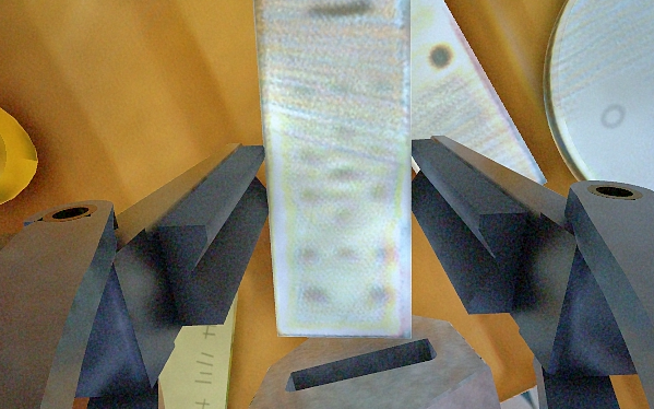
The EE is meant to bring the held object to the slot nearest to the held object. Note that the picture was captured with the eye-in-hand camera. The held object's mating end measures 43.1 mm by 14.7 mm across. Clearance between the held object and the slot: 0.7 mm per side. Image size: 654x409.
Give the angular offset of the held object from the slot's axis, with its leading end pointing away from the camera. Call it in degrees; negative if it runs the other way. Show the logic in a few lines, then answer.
If it were straight, the held object would be seen about 73° from end-on
It's seen about 65° from end-on
Its back end leans 73 - 65 = 8° closer to the camera, so its leading end points farther from the camera
Final answer: +8

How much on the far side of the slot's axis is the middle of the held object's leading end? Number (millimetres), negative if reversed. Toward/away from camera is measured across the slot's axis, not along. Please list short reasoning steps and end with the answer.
Leading end at (344, 331), slot at (359, 365)
Gap along the axis ≈ 7.3 mm
Pushed straight in, it lands at (349, 352)
Its miss has a component of 15.1 px farther from the camera
Scale that way ≈ 1.24 px/mm
Offset = 15.1 / 1.24 = 12.2 mm
Final answer: +12.2

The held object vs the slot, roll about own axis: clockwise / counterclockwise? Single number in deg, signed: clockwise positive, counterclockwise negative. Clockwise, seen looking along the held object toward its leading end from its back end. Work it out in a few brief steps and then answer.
Across its leading end, its midline runs from (280, 331) to (410, 331)
Matched to the slot, that would run from (279, 333) to (409, 329)
So it's rolled about 4° clockwise
Final answer: +4

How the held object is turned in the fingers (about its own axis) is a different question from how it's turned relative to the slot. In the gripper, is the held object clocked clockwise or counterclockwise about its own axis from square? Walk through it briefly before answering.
Across its leading end, its midline runs from (280, 331) to (410, 331)
Square in the fingers, that would run from (278, 334) to (409, 328)
So it's rolled about 6° clockwise
Final answer: clockwise

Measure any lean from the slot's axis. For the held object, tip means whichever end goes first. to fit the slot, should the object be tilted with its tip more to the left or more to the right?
right

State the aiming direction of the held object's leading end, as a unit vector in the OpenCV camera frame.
[0.04, 0.99, 0.13]

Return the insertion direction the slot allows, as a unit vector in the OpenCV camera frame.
[0.26, 0.97, 0.01]

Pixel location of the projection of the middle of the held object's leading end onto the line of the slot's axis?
(353, 342)
